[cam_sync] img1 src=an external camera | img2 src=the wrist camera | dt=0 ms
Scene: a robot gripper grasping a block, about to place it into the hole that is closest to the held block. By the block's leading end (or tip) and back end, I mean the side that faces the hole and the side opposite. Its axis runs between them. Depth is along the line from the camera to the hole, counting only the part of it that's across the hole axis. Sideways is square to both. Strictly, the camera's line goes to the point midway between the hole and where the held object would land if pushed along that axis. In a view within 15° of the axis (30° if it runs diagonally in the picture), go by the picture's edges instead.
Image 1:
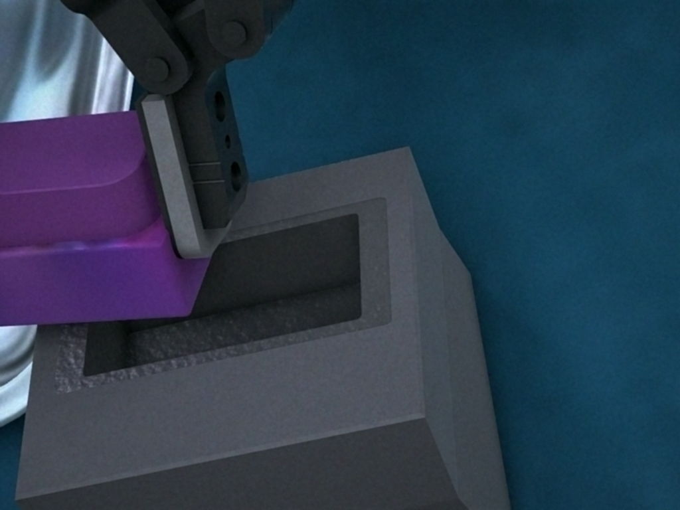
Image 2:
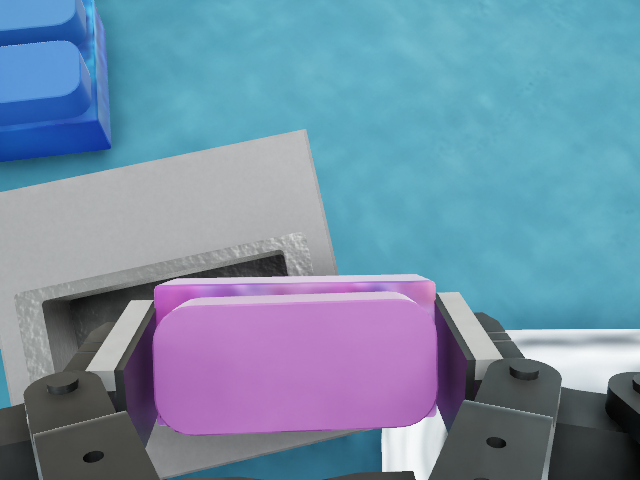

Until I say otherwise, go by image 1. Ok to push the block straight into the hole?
No. Tilt the block's back end 3 deg to the left and 4 deg nearer to the camera, pivoting on its leading end. Twist it 11 deg anticlockwise, as seen from its back end. Move the block 26 mm to the right and 18 mm nearer to the camera. Then push it straight in.
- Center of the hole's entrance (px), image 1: (222, 293)
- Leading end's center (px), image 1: (82, 278)
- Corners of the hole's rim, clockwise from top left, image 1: (93, 271), (358, 212), (361, 318), (82, 378)
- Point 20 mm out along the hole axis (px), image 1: (192, 232)
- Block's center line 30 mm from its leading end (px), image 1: (34, 175)
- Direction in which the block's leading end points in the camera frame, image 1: [0.26, 0.74, 0.62]
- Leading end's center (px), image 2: (297, 337)
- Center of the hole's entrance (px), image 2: (175, 336)
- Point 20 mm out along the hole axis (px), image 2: (161, 341)
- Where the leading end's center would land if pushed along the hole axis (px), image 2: (297, 335)
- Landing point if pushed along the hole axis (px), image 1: (95, 300)
